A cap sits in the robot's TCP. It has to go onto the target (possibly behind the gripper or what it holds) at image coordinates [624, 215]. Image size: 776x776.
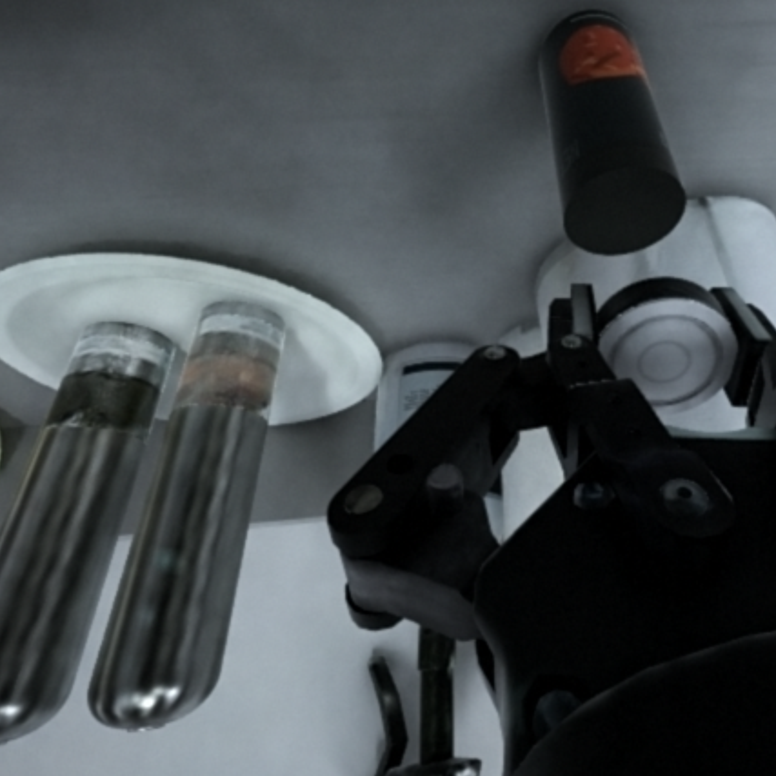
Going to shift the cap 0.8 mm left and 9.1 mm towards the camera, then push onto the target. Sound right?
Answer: Not yet. Swing the cap's tail end 26 degrees away from the camera, pivoting on its leading end. Then make that move, and guide it straight on.
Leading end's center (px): (656, 336)
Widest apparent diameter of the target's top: 126 px
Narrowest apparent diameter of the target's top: 85 px
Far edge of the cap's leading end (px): (669, 386)
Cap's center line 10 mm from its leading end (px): (662, 356)
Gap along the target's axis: 41.4 mm
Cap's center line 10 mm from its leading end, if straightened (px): (663, 366)
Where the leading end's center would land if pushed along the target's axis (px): (631, 232)
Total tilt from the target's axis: 26 degrees
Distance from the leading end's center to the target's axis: 9.1 mm
